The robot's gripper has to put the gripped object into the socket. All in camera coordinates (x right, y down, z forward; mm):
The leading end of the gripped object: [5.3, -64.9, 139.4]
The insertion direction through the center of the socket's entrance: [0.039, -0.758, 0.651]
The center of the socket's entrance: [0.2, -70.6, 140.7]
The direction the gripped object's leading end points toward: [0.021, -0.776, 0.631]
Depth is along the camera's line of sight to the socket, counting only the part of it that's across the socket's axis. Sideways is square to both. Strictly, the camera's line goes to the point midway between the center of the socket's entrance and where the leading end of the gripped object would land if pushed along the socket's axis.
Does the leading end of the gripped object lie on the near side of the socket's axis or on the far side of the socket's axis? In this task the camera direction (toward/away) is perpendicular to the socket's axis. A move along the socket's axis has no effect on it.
far side

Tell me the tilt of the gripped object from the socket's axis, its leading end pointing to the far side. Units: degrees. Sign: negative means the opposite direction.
-1.5

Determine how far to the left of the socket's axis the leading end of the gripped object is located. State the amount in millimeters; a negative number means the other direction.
-5

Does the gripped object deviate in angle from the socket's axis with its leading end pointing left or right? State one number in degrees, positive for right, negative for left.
-1.1
